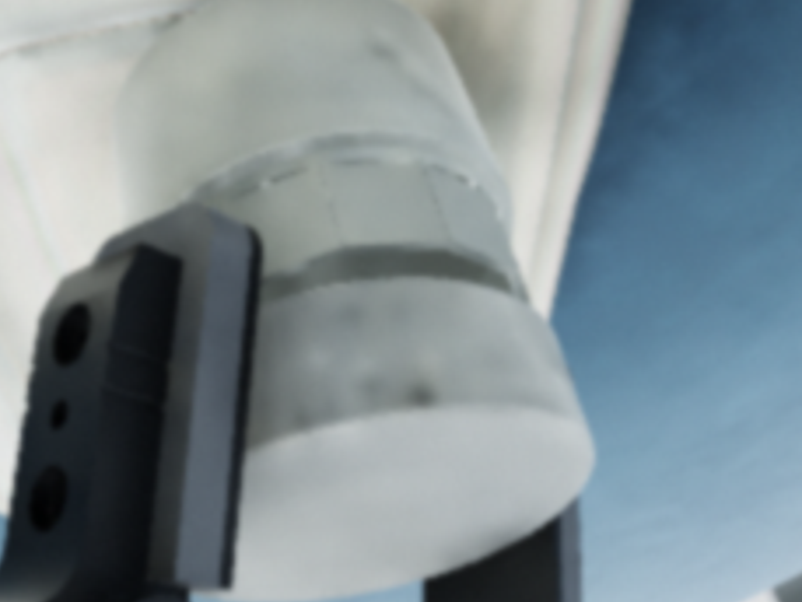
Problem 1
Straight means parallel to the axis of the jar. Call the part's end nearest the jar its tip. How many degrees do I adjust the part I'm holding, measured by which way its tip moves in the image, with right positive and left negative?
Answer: -2°
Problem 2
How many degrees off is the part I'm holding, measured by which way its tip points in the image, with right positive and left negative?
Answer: 2°
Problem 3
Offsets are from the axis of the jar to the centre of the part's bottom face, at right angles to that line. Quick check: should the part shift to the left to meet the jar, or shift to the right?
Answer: It should shift to the right.
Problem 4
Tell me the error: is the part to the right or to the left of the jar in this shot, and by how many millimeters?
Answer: To the left, 2.5 millimeters
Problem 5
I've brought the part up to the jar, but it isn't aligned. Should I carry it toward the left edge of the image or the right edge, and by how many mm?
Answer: The right edge, 2.5 mm
